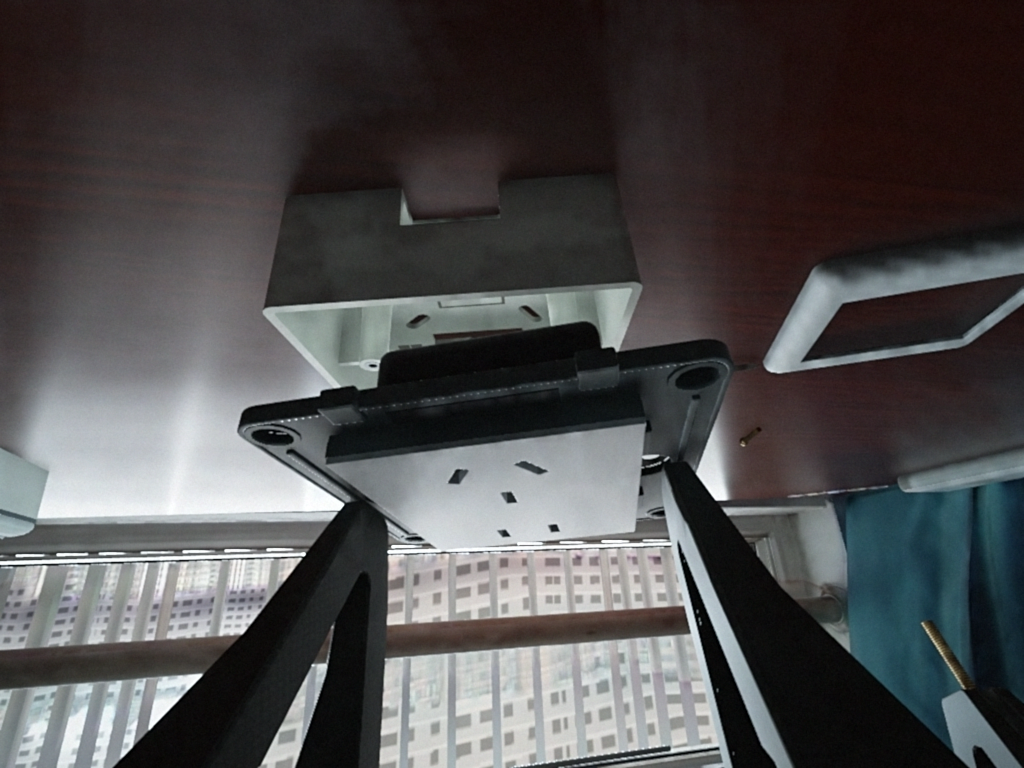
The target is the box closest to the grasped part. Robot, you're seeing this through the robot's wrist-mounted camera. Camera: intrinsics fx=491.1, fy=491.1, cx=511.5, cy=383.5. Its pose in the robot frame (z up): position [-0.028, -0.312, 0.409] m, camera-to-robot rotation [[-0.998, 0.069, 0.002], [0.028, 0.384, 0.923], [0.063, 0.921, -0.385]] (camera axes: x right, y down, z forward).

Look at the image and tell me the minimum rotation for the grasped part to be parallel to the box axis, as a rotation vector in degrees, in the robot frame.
[-9, 0, 0]

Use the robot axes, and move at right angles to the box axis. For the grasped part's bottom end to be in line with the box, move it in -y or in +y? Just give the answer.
+y

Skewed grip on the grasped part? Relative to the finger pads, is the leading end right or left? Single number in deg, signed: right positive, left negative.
0

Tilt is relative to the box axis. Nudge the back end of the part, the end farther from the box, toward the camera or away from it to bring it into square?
Away from it

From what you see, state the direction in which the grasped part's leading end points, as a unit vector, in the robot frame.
[0.00, 0.16, -0.99]

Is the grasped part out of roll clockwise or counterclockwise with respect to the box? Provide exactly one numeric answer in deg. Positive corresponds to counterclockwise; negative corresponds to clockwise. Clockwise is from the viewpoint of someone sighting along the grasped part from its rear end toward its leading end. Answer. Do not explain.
8

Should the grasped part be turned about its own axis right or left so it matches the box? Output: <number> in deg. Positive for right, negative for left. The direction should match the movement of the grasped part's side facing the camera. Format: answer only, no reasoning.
8

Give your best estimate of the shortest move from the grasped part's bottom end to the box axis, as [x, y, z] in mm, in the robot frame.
[11.1, 25.4, 0.0]

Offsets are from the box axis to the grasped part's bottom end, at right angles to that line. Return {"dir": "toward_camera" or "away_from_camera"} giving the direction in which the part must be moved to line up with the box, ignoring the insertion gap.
{"dir": "away_from_camera"}

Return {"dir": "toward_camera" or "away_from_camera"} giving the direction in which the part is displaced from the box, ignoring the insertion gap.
{"dir": "toward_camera"}

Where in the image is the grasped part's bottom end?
(507, 394)

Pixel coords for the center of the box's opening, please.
(471, 373)

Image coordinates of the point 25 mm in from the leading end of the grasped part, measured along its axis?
(513, 491)

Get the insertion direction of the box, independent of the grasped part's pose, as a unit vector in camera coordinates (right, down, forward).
[-0.06, -0.92, 0.39]

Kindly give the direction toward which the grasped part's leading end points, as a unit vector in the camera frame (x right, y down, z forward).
[-0.05, -0.85, 0.53]

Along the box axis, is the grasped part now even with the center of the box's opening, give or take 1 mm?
No

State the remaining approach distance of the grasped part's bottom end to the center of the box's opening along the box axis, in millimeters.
17.8 mm

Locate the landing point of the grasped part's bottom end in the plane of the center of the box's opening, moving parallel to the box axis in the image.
(503, 331)
